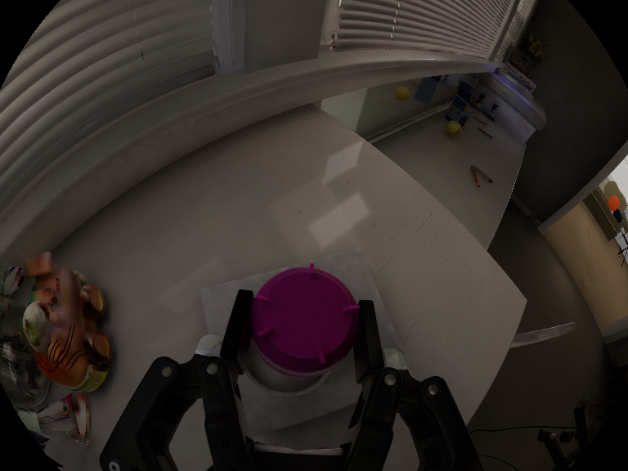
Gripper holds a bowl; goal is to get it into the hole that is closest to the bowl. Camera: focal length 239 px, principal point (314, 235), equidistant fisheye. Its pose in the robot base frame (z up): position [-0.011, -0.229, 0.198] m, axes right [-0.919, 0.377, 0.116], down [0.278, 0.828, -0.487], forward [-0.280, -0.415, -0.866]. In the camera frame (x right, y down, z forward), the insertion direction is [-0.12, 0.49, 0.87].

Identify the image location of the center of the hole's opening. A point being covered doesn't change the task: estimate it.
(287, 348)
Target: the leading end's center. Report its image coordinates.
(302, 325)
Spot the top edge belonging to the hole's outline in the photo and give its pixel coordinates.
(288, 301)
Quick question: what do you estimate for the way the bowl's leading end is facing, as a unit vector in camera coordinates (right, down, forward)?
[-0.10, 0.51, 0.86]
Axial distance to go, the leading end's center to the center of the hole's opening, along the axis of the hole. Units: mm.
Unclear from nearly end-on: roughly 15 to 31 mm. A look from the side would help.
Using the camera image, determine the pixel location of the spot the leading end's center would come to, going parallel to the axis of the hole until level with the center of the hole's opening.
(300, 329)
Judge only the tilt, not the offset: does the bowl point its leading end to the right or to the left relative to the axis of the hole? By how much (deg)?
1° right
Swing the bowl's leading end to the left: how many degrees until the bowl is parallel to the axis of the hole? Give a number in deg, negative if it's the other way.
1
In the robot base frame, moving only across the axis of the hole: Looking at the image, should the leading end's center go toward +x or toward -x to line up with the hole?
+x
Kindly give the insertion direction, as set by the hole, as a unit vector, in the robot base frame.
[0.00, 0.00, -1.00]
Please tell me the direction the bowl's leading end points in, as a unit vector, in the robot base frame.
[-0.01, 0.03, -1.00]
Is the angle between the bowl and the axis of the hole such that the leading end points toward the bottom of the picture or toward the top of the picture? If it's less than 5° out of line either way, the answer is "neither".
neither
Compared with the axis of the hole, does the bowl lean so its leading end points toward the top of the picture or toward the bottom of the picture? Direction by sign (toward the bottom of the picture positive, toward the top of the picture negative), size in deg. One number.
1
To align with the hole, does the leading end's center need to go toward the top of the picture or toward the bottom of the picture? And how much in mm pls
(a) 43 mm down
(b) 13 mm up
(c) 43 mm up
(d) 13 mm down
d
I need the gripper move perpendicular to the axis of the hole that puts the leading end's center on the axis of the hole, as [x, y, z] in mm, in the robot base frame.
[12.3, 8.6, 0.0]
